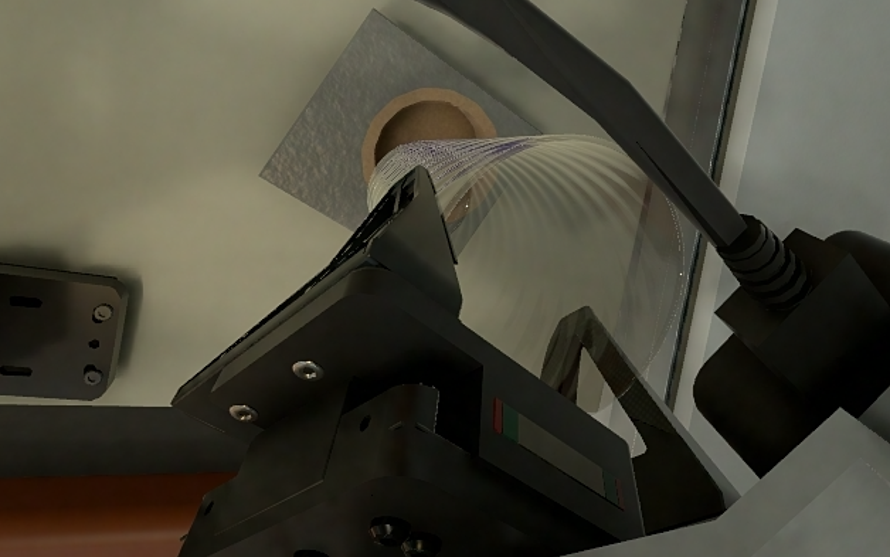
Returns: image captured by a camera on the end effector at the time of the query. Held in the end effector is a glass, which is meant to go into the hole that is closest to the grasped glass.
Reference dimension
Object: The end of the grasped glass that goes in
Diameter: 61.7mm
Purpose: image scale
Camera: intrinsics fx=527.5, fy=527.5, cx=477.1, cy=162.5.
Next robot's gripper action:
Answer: Swing the glass's rear end 8° to the left and 2° toward the bottom of the picture, pivoting on its leading end. Move the glass 0.0079 m to the right and 0.0180 m toward the top of the picture. Then push it straight in.

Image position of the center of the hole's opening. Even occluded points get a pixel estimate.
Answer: [432, 158]

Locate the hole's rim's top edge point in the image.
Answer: [432, 99]

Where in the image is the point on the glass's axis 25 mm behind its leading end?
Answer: [434, 202]

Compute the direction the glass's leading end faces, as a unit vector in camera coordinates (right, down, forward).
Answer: [-0.37, -0.12, 0.92]

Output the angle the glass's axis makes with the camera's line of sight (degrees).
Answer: 18

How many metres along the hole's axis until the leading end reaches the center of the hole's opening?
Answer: Can't tell exactly from nearly end-on: about 0.0000 to 0.0280 m. A side view would settle it.

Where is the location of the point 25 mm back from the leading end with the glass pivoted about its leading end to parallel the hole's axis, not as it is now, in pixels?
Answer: [426, 205]

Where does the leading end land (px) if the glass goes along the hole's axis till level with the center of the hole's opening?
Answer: [419, 191]

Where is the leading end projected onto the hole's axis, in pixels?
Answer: [434, 160]
